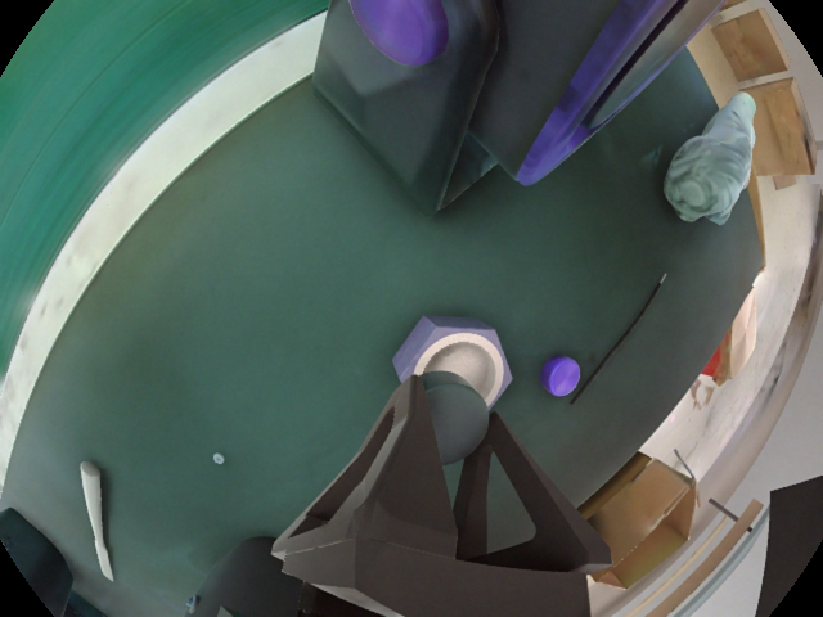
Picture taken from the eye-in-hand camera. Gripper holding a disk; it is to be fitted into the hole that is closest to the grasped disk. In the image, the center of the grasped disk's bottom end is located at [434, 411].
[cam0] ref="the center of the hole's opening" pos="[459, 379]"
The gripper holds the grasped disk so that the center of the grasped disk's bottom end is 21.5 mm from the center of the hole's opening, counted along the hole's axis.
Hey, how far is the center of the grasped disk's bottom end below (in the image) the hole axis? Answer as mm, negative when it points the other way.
4.6
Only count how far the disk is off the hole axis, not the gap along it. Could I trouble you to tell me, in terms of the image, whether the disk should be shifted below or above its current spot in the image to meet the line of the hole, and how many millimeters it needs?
Above, 4.6 mm
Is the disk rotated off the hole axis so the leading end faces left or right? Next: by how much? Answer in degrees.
1° left
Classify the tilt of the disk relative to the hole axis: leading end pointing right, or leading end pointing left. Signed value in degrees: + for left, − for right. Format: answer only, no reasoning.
1
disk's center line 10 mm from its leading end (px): [441, 422]
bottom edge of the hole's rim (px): [457, 414]
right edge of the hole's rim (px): [495, 376]
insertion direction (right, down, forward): [-0.19, -0.18, 0.97]
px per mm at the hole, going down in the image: 1.8
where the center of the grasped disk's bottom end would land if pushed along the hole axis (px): [423, 391]
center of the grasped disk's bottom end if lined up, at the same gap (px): [475, 397]
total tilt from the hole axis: 1°
